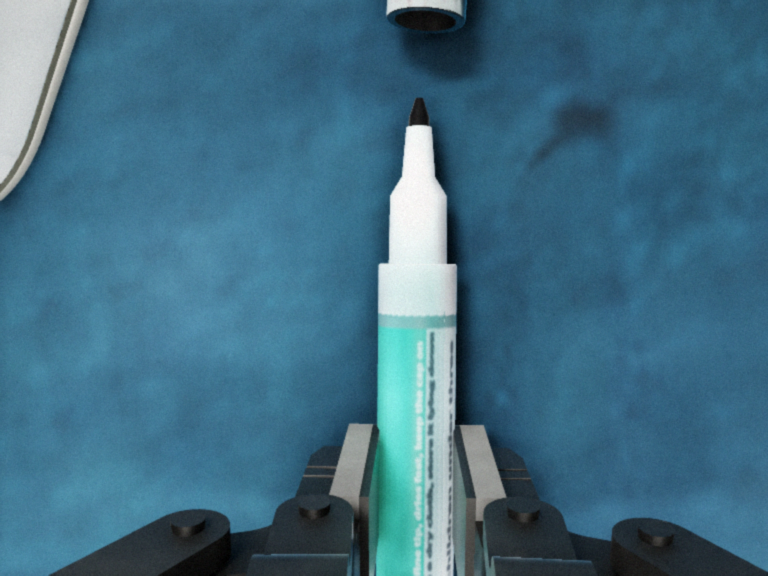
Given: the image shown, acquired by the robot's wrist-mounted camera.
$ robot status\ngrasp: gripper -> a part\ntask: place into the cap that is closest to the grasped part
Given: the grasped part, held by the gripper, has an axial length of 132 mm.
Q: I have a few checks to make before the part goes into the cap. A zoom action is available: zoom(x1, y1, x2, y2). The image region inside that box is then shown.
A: zoom(300, 0, 590, 290)
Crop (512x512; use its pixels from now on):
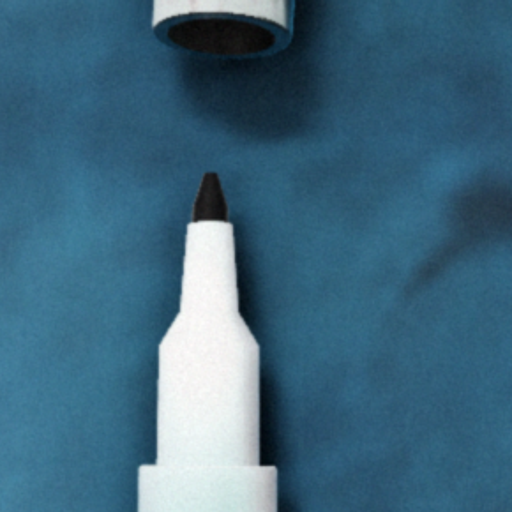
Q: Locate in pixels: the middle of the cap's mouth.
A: (221, 37)
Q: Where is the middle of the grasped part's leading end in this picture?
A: (210, 173)
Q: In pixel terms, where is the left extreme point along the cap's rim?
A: (167, 33)
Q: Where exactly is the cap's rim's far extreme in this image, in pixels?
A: (220, 54)
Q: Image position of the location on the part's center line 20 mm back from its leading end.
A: (208, 346)
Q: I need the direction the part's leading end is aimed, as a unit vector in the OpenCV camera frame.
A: [0.01, -1.00, -0.03]
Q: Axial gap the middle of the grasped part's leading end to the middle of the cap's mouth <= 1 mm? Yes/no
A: no
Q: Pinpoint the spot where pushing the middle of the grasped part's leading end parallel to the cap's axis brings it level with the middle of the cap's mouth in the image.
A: (220, 42)
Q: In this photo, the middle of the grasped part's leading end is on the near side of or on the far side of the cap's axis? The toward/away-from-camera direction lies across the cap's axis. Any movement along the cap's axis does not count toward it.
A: far side
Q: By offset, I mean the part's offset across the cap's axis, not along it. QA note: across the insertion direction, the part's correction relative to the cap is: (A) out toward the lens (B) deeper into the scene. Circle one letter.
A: A
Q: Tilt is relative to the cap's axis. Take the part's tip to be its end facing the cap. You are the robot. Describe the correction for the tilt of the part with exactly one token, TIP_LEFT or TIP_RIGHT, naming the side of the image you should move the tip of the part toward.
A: TIP_RIGHT
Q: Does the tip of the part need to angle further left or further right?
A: Further right
